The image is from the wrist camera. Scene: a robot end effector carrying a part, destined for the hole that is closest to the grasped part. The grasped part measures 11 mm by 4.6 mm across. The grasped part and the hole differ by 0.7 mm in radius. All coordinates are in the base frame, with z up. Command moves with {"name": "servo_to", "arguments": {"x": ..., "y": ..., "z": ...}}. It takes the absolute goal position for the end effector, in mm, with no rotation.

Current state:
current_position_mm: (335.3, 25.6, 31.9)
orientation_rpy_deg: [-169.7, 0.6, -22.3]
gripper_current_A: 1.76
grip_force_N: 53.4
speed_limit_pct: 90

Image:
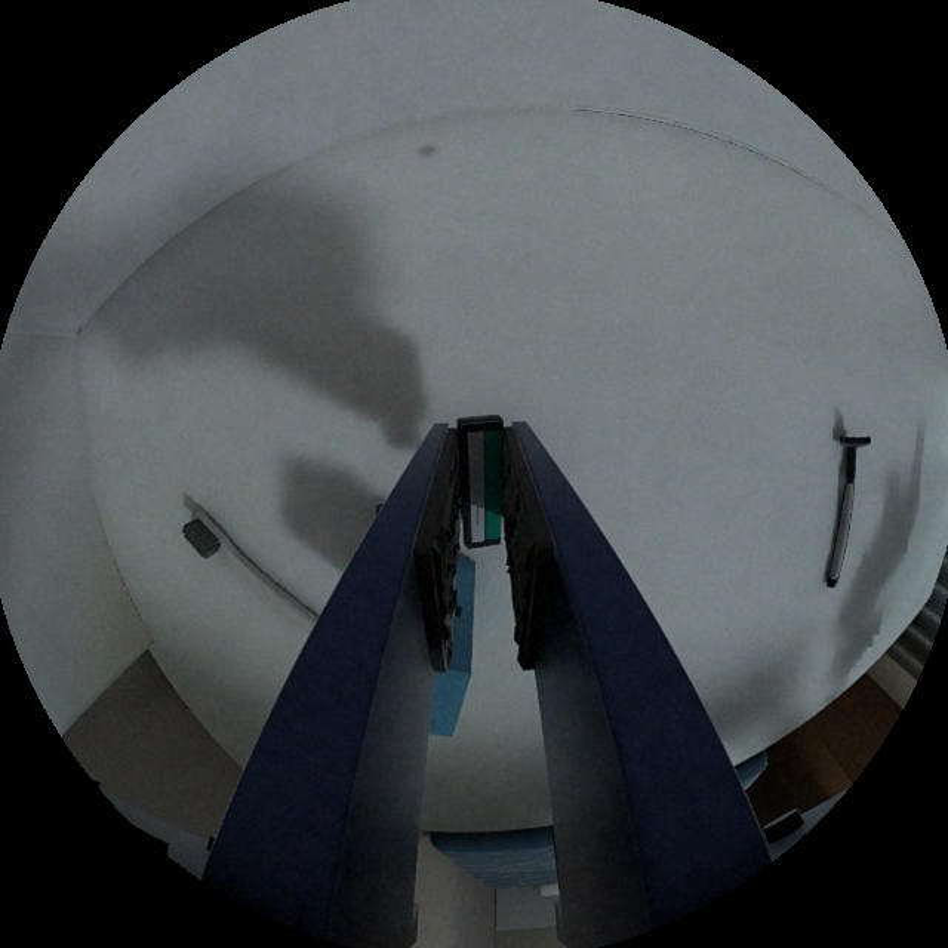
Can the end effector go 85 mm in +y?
{"name": "servo_to", "arguments": {"x": 335.3, "y": 110.6, "z": 31.9}}
